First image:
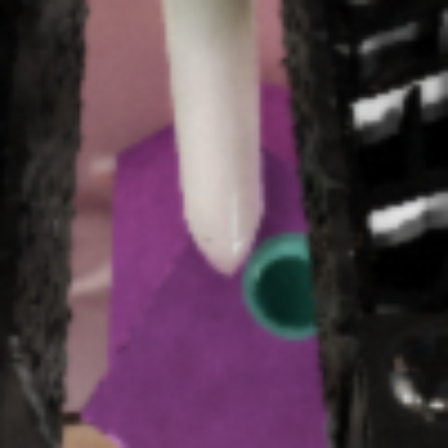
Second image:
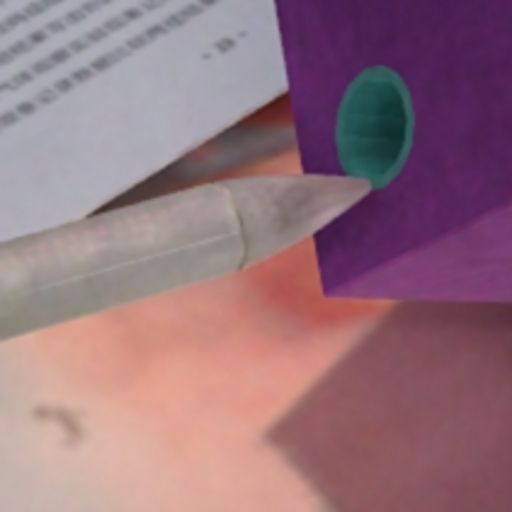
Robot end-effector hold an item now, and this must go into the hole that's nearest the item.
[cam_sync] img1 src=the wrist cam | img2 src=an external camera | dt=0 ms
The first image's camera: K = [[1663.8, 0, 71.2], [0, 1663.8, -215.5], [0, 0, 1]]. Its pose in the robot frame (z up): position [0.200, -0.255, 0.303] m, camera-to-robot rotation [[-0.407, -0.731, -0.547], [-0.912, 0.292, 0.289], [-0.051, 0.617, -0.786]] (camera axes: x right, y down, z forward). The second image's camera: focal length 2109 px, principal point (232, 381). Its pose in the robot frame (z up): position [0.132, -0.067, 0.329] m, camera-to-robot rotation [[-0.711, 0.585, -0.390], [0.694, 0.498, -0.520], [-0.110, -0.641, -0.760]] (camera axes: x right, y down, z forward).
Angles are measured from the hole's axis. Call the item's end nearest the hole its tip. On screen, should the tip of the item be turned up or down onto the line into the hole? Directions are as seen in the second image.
down
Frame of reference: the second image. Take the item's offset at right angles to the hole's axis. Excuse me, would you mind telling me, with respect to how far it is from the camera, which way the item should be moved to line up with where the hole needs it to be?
Farther from the camera
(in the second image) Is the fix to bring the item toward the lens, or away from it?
Away from the lens, 6.6 mm.
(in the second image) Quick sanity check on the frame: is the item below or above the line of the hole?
Below
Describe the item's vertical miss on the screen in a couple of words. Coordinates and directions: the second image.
Too far down
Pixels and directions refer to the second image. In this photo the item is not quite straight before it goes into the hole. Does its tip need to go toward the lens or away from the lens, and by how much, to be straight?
Away from the lens, 13°
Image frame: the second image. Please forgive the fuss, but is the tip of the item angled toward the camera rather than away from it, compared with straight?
Yes
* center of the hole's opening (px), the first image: (293, 285)
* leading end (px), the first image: (227, 270)
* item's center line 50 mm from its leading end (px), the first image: (212, 71)
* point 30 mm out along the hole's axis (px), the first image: (297, 269)
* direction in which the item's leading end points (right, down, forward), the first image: [0.10, 0.68, 0.73]
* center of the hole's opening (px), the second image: (373, 128)
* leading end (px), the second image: (368, 185)
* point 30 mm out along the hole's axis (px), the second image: (153, 109)
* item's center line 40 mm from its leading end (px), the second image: (31, 282)
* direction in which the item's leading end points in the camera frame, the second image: [0.90, -0.29, 0.33]
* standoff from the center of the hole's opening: 5.4 mm
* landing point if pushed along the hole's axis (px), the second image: (405, 187)
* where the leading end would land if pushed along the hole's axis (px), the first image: (228, 273)
